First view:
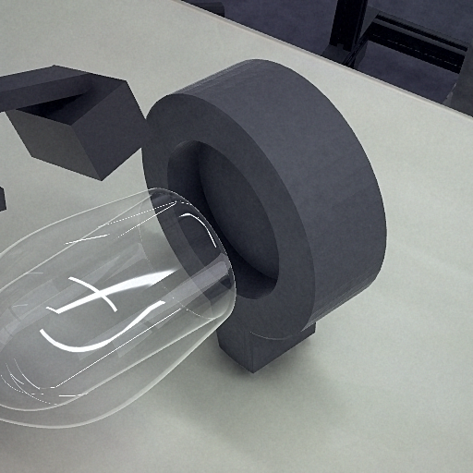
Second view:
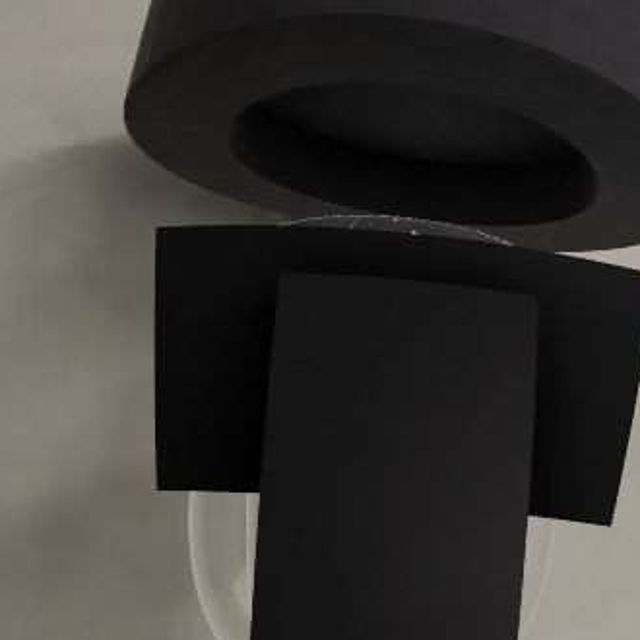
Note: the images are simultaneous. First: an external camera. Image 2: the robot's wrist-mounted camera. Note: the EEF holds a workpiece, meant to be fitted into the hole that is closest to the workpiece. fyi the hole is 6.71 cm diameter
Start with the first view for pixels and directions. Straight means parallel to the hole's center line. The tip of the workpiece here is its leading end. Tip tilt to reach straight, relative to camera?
5° toward the camera.
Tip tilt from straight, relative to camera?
5° away from the camera.
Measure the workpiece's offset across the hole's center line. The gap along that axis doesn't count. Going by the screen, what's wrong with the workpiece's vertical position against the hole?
It's low
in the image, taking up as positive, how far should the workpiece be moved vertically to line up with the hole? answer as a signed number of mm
+5 mm
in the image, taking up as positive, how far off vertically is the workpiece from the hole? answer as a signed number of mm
-5 mm
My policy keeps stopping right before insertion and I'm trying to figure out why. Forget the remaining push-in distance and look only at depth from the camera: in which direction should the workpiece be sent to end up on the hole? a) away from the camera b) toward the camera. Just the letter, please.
b
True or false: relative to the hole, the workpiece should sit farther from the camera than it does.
False
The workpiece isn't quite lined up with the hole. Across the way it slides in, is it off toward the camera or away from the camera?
away
